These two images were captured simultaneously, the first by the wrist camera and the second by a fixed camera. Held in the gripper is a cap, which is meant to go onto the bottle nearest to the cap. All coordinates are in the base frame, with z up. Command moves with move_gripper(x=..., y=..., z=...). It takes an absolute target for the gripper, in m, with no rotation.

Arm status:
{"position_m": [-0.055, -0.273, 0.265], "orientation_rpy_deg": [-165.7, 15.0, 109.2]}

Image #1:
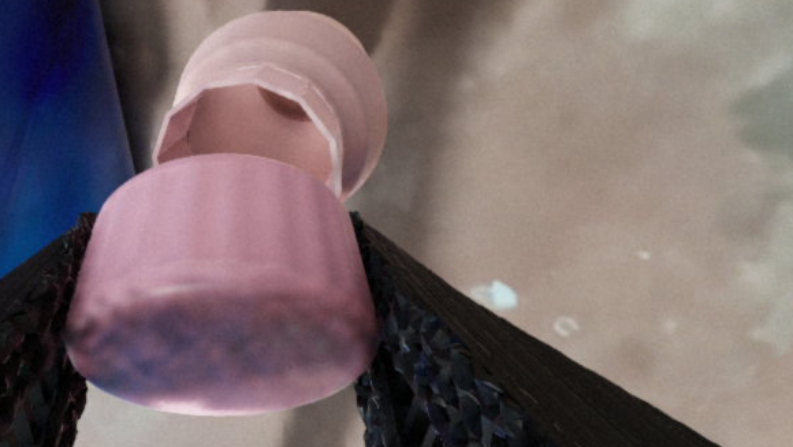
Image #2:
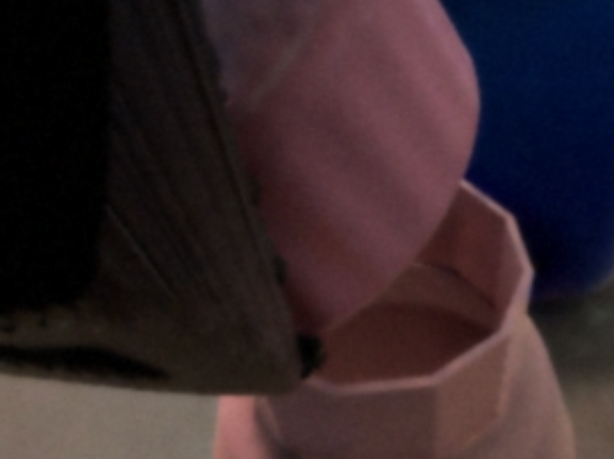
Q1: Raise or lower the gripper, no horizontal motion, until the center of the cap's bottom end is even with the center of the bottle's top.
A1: move_gripper(x=-0.055, y=-0.273, z=0.249)

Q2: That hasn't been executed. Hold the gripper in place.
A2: move_gripper(x=-0.055, y=-0.273, z=0.265)

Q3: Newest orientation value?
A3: [-165.7, 15.0, 109.2]
